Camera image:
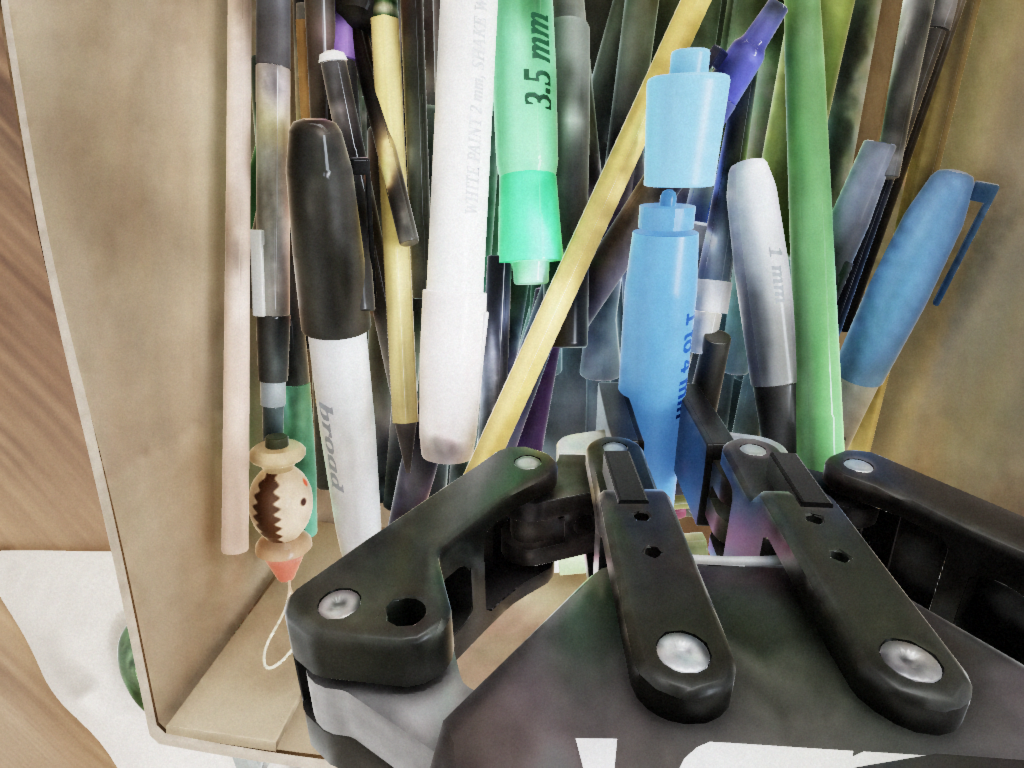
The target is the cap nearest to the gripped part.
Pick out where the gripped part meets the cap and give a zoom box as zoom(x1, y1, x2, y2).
zoom(560, 170, 800, 410)
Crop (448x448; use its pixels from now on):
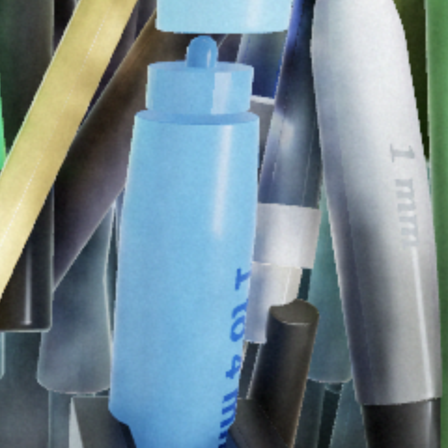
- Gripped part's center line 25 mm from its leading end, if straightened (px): (187, 232)
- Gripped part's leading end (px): (203, 35)
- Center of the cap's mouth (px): (221, 28)
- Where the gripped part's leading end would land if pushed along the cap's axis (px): (203, 29)
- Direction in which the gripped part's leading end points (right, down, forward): [-0.01, -0.92, -0.38]
